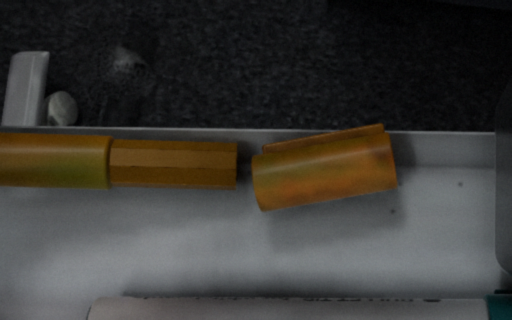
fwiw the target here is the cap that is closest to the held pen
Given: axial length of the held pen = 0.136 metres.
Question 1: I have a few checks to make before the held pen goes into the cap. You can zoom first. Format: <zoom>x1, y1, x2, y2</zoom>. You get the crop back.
<zoom>60, 40, 290, 270</zoom>
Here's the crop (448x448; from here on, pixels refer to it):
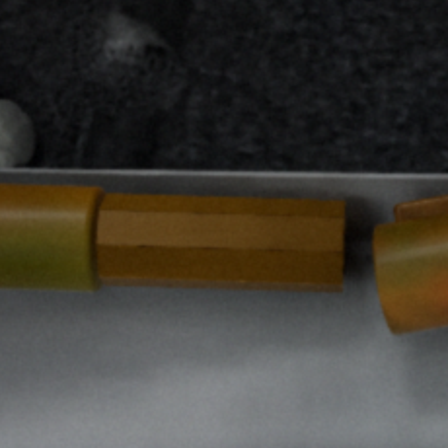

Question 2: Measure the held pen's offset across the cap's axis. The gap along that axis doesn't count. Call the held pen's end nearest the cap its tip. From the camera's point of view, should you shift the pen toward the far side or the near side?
The near side

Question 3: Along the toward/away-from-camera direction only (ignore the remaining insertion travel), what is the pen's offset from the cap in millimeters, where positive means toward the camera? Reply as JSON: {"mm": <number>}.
{"mm": -4.1}

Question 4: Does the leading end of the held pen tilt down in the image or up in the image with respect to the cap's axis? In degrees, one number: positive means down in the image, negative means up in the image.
+11

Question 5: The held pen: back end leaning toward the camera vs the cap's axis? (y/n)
Yes
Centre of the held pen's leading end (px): (344, 246)
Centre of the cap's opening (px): (385, 280)
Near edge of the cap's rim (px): (376, 282)
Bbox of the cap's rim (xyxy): [373, 230, 396, 330]
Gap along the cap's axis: 0.60 cm
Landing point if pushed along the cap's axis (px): (383, 240)
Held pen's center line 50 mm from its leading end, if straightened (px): (32, 299)
